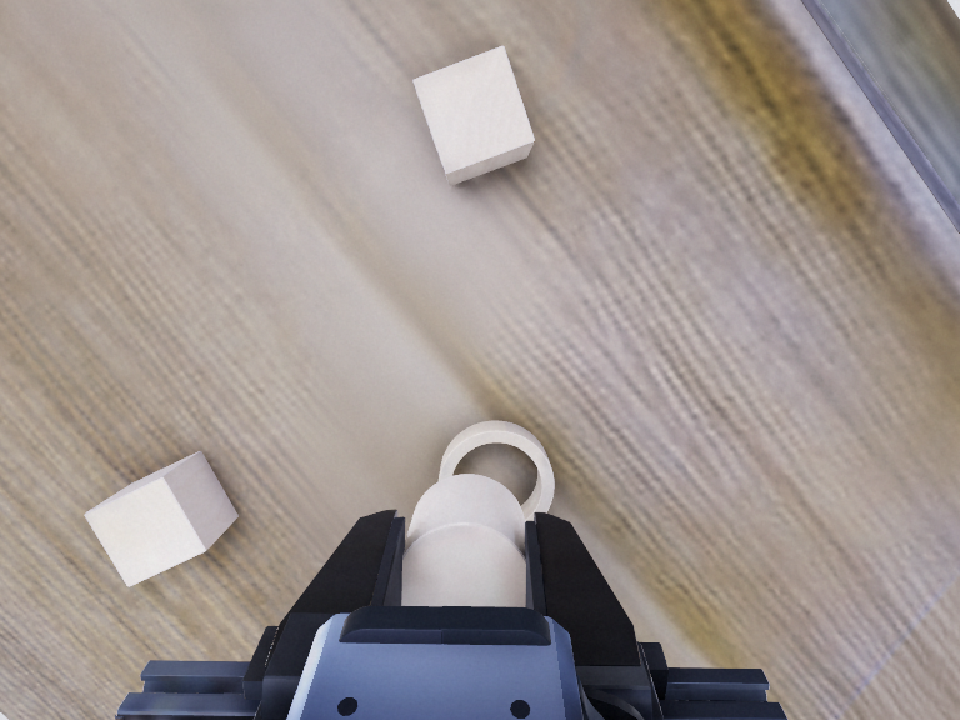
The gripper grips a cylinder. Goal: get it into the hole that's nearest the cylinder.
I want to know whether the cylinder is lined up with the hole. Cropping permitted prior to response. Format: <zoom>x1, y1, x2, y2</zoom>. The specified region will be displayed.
<zoom>190, 290, 570, 670</zoom>
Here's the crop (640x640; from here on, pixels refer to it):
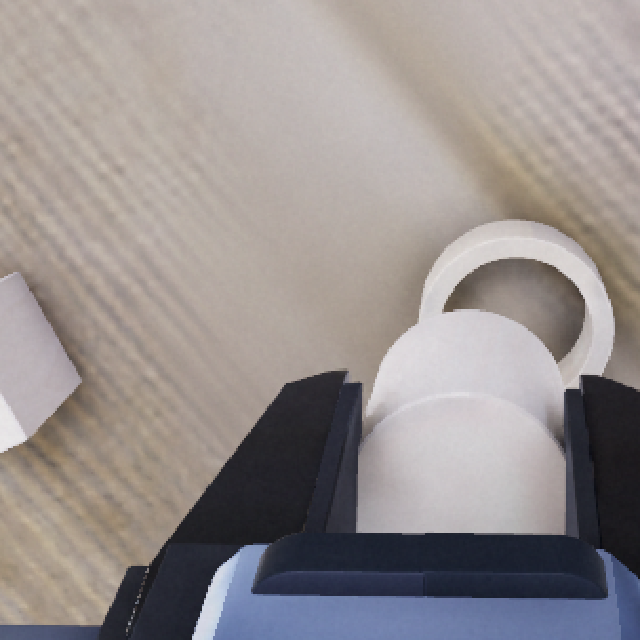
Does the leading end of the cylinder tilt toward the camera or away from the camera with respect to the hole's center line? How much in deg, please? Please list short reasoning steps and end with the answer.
If it were straight, the cylinder would be seen about 24° from end-on
It's seen about 24° from end-on
Its rear end leans 24 - 24 = 0°
Answer: 0°
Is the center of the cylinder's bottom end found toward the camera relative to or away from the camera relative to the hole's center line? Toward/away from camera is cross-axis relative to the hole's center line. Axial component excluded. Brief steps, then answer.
Leading end at (469, 401), hole at (516, 332)
Gap along the axis ≈ 60.9 mm
Pushed straight in, it lands at (472, 279)
Its miss has a component of 54.9 px toward the camera
Scale that way ≈ 4.54 px/mm
Offset = 54.9 / 4.54 = 12.1 mm
Answer: toward
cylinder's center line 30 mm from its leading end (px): (461, 501)
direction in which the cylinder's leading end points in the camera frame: [0.02, -0.15, 0.99]
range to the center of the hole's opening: 22.6 cm
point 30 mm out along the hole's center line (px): (521, 390)
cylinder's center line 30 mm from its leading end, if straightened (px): (466, 502)
